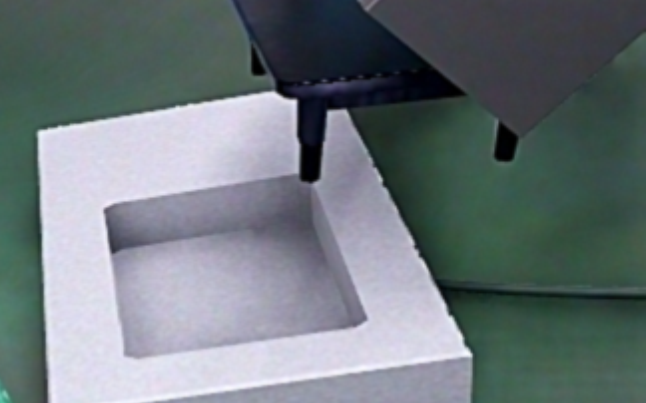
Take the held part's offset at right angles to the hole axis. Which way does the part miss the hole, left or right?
right

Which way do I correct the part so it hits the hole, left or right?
left

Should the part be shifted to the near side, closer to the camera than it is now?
Yes

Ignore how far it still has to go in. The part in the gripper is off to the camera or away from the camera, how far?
Away from the camera, 6.1 mm.

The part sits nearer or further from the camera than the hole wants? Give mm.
Further, 6.1 mm.

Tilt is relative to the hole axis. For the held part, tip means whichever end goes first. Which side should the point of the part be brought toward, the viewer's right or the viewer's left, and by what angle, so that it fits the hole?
The viewer's right, 4°
